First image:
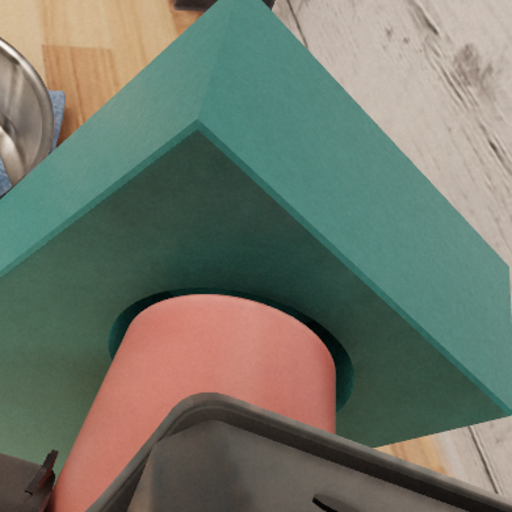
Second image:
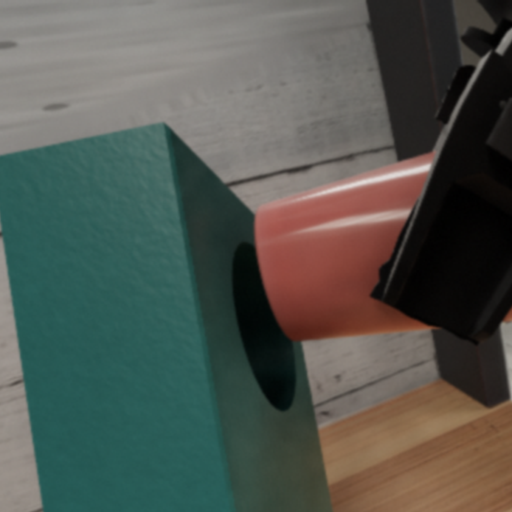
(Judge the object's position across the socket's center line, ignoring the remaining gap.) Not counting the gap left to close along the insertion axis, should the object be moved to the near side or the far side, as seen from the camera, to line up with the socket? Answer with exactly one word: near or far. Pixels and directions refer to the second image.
far
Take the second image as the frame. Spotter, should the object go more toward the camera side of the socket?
No
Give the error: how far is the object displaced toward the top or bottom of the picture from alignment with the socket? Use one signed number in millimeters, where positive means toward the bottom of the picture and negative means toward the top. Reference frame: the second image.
-12 mm
